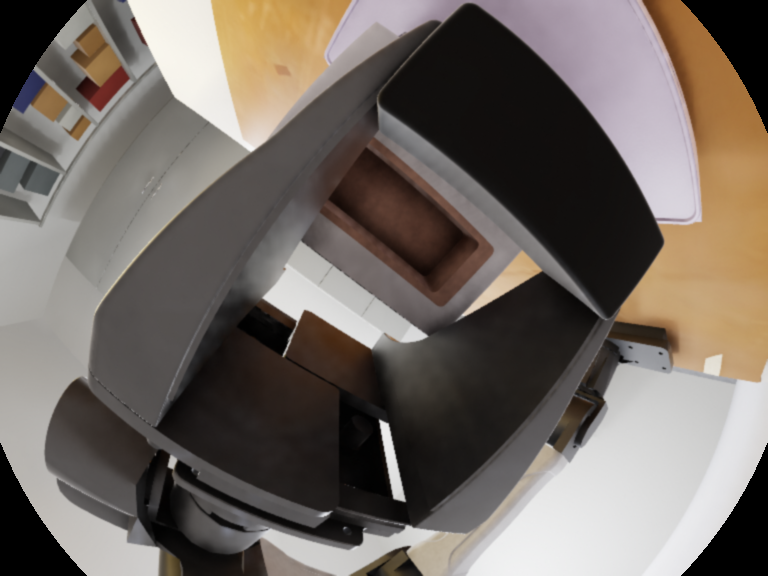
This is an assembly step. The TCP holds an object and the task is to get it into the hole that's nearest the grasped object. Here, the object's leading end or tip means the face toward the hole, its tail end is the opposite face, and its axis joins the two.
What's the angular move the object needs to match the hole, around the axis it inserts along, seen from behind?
4 degrees clockwise
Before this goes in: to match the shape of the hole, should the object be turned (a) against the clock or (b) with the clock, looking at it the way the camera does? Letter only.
b
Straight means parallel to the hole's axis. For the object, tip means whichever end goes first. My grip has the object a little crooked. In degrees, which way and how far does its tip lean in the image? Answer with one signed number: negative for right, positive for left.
-3°
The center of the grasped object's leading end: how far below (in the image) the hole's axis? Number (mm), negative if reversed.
-14
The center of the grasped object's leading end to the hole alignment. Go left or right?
left
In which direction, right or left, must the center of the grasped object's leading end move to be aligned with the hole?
left
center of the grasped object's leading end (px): (501, 170)
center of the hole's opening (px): (396, 215)
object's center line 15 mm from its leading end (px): (536, 173)
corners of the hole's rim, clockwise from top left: (351, 129), (480, 244), (434, 294), (302, 189)
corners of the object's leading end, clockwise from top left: (434, 59), (589, 213), (543, 272), (375, 130)
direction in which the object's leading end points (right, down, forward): [-0.01, -0.40, 0.92]
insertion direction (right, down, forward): [-0.06, -0.38, 0.92]
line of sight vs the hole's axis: 10°
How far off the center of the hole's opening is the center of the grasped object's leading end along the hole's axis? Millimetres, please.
Hard to tell from nearly end-on: roughly 18 to 29 mm. A side view would settle it.
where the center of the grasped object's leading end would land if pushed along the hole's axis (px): (460, 170)
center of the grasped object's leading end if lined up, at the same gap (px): (410, 233)
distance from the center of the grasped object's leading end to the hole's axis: 24 mm
